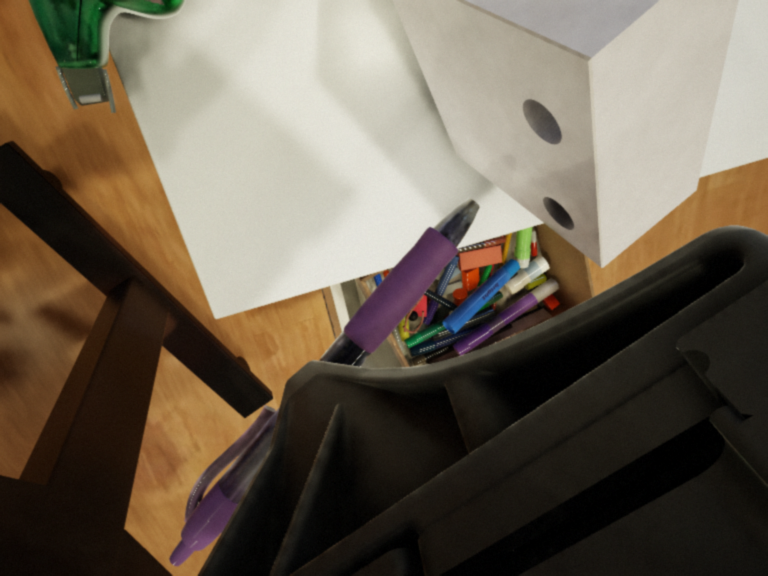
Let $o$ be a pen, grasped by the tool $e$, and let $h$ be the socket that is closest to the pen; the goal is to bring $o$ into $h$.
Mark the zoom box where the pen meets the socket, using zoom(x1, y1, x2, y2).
zoom(330, 80, 630, 380)
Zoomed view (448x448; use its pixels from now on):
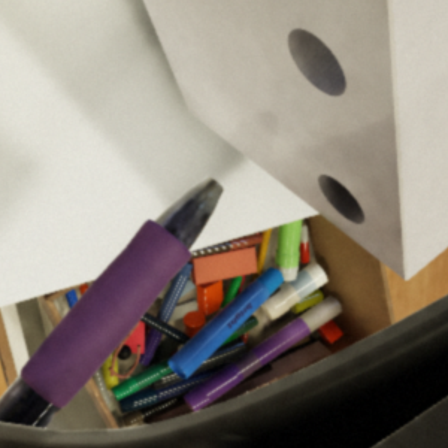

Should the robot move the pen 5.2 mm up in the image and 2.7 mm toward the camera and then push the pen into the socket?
Not yet. Swing the pen's rear end 10 degrees up in the image, pivoting on its leading end. Then make that move, and slide it straight in.
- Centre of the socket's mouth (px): (316, 63)
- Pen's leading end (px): (215, 183)
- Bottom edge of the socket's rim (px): (342, 95)
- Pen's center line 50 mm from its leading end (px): (54, 375)
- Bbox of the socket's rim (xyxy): [287, 29, 346, 96]
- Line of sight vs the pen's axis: 78 degrees
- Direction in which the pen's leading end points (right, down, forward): [0.64, -0.77, -0.04]
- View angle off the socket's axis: 66 degrees
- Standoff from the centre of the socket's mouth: 29.0 mm
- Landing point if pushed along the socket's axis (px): (328, 88)
